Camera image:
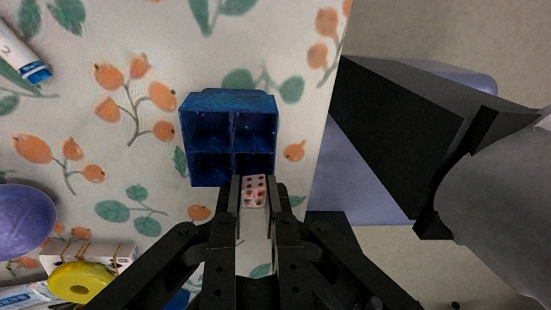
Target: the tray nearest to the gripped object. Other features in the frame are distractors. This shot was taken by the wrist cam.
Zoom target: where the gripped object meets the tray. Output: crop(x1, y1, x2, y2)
crop(190, 120, 290, 220)
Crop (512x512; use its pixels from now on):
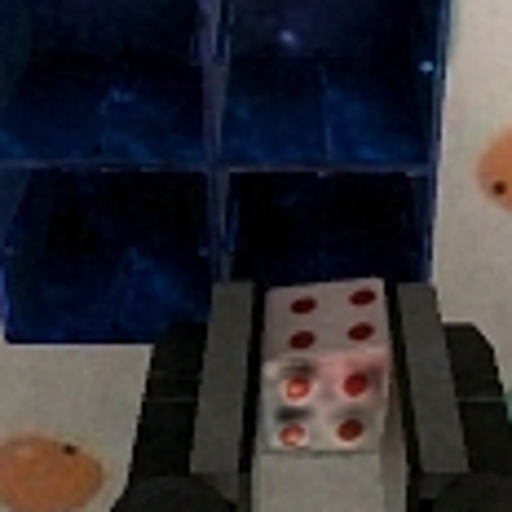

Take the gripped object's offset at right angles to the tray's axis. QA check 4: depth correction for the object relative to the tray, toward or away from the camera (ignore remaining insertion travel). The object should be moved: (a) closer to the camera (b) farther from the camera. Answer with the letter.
a

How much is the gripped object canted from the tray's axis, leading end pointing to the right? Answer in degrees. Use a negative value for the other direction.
-0.3

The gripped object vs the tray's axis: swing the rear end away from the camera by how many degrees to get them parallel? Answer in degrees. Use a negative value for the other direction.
-0.6

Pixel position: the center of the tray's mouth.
[321, 259]

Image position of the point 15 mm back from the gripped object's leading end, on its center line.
[326, 398]

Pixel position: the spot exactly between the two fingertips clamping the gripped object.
[323, 370]

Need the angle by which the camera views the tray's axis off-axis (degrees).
35.0 degrees

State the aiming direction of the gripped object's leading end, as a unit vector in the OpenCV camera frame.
[-0.10, -0.53, 0.84]

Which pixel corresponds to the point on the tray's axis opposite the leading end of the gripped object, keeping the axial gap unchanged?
[322, 310]

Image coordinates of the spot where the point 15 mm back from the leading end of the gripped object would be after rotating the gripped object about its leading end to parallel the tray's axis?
[325, 397]

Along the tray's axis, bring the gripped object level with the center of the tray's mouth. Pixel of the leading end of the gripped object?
[323, 272]
